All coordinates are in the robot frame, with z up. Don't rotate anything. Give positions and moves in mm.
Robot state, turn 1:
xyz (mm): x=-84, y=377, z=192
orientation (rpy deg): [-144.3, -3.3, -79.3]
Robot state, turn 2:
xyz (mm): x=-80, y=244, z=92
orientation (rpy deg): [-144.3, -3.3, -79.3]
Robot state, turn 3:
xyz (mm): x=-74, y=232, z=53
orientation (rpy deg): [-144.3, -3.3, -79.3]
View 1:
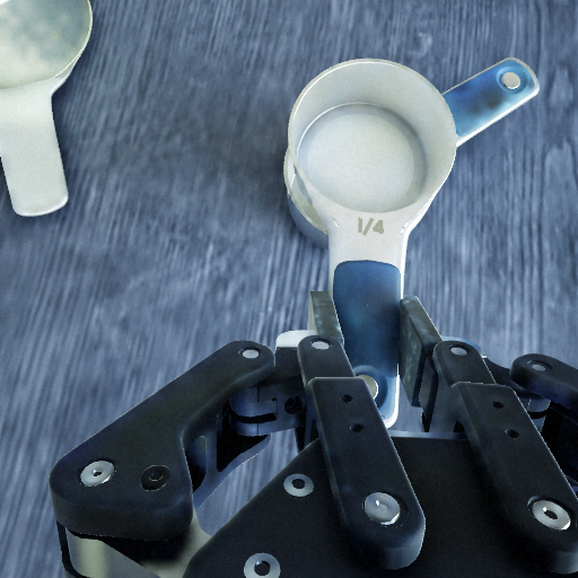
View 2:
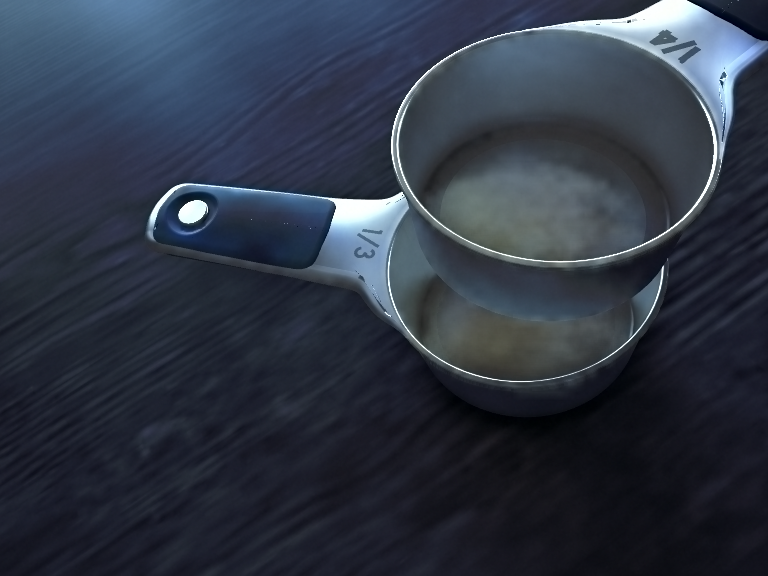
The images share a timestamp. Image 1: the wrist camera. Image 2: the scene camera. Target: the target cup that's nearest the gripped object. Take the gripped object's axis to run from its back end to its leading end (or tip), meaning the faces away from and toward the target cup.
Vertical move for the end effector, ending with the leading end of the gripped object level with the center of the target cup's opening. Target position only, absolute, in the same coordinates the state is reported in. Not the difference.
x=-74, y=232, z=38
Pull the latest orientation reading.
[-144.3, -3.3, -79.3]
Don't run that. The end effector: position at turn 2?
x=-80, y=244, z=92
